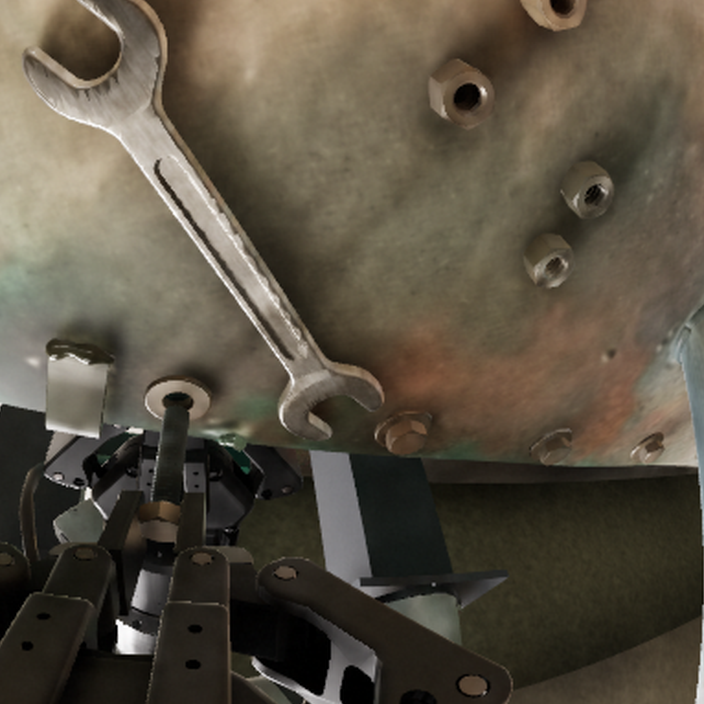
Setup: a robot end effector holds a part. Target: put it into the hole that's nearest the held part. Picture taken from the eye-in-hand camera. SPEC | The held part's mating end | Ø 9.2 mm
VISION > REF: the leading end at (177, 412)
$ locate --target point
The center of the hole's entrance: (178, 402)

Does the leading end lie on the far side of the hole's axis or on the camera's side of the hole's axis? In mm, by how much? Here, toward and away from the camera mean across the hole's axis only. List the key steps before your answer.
Leading end at (177, 412), hole at (178, 402)
Gap along the axis ≈ 3.3 mm
Pushed straight in, it lands at (177, 405)
Its miss has a component of 2.8 px away from the camera
Scale that way ≈ 1.85 px/mm
Offset = 2.8 / 1.85 = 1.5 mm
=> 1.5 mm to the far side

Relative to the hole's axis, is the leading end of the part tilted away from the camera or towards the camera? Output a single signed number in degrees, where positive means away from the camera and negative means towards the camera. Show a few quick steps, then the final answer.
Leading end at (177, 412)
30 mm back along its center line: (167, 485)
If it were straight, that would be at (173, 486)
The difference has a component of 0.2 px towards the camera
At about 1.66 px/mm, that's 0.2 / 1.66 = 0.1 mm
Its back end leans asin(0.1 / 30) = 0° that way
=> 0

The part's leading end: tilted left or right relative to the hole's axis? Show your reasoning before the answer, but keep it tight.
Leading end at (177, 412)
30 mm back along its center line: (167, 485)
If it were straight, that would be at (173, 486)
The difference has a component of 5.9 px left
At about 3.24 px/mm, that's 5.9 / 3.24 = 1.8 mm
Its back end leans asin(1.8 / 30) = 3° that way, so its leading end points right
=> Right
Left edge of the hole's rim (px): (161, 401)
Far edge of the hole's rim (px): (177, 412)
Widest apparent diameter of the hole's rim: 32 px
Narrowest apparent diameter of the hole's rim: 21 px
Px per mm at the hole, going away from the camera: 1.9
